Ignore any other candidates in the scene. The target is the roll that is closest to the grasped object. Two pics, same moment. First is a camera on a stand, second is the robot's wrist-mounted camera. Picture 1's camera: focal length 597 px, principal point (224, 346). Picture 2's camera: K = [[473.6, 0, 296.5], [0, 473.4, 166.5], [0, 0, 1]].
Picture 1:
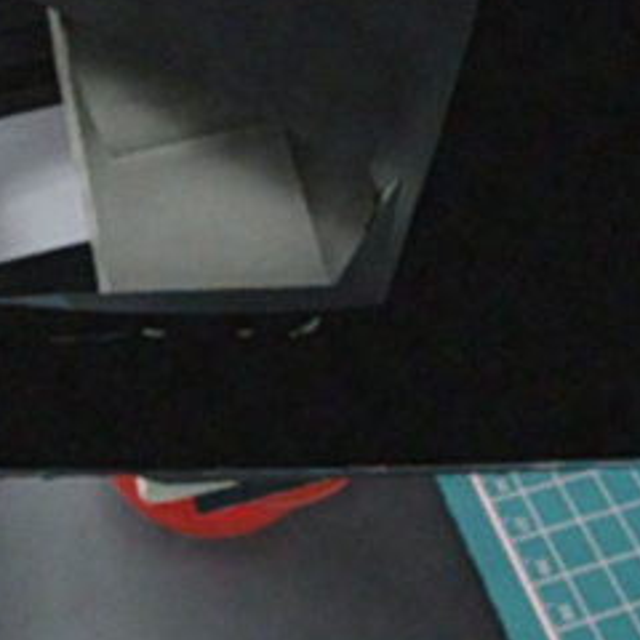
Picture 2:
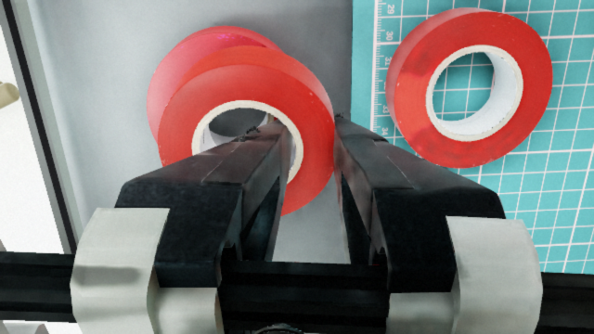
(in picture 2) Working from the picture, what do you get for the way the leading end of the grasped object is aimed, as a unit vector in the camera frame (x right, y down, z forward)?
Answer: [-0.01, -0.54, 0.84]
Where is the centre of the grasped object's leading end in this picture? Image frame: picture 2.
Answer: (252, 125)
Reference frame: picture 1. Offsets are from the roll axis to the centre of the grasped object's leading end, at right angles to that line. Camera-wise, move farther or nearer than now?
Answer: Nearer
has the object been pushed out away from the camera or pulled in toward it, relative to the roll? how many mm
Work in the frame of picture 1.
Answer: pushed out away from the camera, 1.7 mm
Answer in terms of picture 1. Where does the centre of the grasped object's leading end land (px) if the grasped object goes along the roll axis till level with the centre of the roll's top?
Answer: (255, 389)
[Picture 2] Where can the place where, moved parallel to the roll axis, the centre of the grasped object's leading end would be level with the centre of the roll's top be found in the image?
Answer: (253, 118)
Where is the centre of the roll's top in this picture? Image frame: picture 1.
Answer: (212, 392)
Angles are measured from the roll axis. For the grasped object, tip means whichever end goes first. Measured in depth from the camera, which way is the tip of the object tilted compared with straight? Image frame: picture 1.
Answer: Away from the camera
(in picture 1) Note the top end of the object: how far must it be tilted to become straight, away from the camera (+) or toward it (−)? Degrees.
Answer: 8.5°
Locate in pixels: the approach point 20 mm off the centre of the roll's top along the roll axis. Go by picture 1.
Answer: (213, 351)
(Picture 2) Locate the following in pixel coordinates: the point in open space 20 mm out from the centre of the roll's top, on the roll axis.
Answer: (221, 132)
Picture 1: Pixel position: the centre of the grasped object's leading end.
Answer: (258, 373)
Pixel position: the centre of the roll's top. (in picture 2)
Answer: (226, 114)
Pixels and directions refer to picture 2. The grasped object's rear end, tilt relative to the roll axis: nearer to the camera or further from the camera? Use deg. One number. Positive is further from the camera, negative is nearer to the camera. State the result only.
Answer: 8.5
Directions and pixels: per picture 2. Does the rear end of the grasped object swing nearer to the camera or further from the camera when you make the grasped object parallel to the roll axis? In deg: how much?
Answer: Nearer, 8.5 degrees
